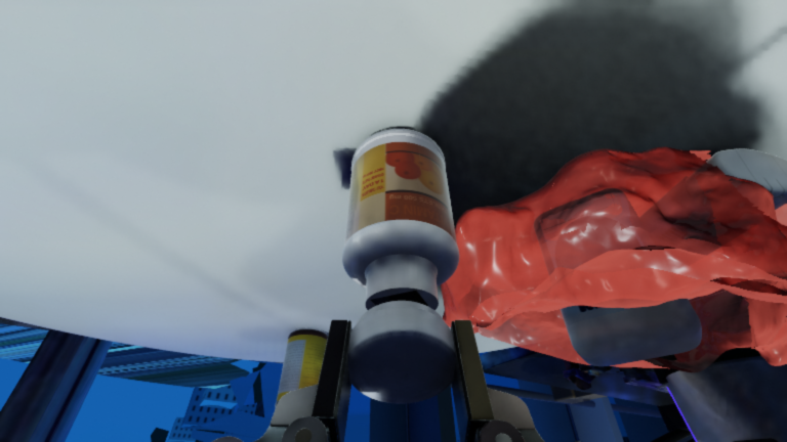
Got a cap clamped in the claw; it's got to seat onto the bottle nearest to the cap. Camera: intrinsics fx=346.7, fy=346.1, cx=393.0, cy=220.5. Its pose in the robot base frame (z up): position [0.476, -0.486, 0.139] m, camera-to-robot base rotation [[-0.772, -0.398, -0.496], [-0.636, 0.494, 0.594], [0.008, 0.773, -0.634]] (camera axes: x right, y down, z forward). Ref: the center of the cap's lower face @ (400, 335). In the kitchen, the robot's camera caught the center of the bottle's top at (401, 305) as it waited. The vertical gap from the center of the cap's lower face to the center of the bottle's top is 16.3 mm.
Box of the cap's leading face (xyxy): [354, 300, 447, 365]
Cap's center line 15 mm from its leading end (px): (401, 368)
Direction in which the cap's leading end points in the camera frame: [-0.01, -0.50, 0.87]
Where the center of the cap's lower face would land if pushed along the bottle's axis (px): (399, 297)
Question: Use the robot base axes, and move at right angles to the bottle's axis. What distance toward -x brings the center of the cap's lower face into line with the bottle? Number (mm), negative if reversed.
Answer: 5.6
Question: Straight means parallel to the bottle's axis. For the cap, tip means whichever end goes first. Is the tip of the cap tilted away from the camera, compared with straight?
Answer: Yes
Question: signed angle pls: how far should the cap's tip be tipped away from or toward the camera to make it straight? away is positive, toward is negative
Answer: -21°
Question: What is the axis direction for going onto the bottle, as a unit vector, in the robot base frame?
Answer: [0.00, 0.00, -1.00]
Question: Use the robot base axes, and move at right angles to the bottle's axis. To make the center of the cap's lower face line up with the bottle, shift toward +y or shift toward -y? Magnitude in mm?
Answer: +y, 5.3 mm
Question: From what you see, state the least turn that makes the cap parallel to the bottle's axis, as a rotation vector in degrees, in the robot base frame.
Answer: [-16, -13, 0]
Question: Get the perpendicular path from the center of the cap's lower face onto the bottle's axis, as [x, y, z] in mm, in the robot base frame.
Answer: [-5.6, 5.3, 0.0]
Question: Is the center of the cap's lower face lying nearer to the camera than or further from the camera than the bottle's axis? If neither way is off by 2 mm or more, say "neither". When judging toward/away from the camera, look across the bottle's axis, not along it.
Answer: Nearer
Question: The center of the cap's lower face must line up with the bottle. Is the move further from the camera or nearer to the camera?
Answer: Further
